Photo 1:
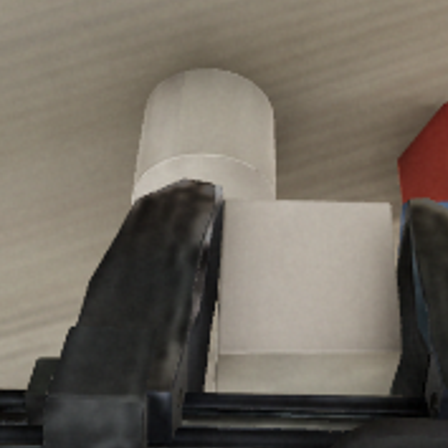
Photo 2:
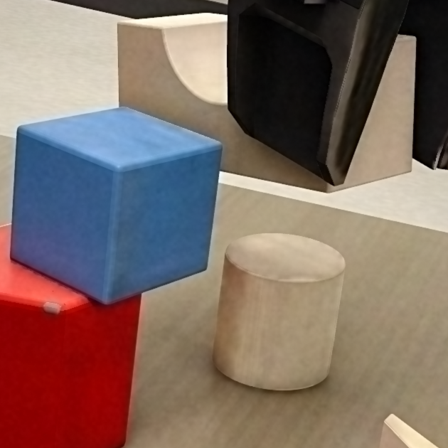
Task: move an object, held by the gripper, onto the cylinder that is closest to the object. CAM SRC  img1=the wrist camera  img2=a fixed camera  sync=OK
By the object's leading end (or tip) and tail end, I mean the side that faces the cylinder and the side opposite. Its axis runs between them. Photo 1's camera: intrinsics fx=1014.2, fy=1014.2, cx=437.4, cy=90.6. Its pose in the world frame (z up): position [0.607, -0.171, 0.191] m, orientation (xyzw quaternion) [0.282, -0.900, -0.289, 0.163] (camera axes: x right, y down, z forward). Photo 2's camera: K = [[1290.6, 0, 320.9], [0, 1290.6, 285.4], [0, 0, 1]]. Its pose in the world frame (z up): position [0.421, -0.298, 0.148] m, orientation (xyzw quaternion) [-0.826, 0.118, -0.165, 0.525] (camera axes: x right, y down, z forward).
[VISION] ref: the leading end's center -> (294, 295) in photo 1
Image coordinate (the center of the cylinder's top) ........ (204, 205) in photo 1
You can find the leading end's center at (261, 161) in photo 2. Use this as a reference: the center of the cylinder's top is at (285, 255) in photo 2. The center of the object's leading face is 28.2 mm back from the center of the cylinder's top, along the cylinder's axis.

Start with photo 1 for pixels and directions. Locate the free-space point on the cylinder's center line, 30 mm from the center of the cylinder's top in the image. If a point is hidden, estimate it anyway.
(197, 315)
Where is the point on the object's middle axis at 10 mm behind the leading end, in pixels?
(294, 341)
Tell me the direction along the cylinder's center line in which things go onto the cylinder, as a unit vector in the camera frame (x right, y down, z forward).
[-0.13, -0.61, 0.78]
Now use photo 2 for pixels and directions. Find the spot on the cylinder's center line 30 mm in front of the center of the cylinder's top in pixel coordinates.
(303, 137)
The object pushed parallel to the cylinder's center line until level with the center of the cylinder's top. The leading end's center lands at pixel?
(245, 276)
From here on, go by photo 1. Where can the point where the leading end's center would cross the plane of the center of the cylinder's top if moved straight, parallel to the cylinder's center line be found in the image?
(291, 194)
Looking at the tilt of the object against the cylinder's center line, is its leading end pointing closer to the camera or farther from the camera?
closer
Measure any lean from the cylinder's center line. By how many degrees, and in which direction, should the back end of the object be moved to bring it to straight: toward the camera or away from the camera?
9.7°, toward the camera
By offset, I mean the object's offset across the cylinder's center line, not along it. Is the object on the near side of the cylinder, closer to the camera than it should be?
Yes
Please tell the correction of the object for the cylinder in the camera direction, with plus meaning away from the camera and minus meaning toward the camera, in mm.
+3 mm
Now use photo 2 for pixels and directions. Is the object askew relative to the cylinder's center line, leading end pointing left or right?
right
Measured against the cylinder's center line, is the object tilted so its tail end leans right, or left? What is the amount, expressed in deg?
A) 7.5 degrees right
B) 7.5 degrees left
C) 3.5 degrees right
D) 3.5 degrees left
B
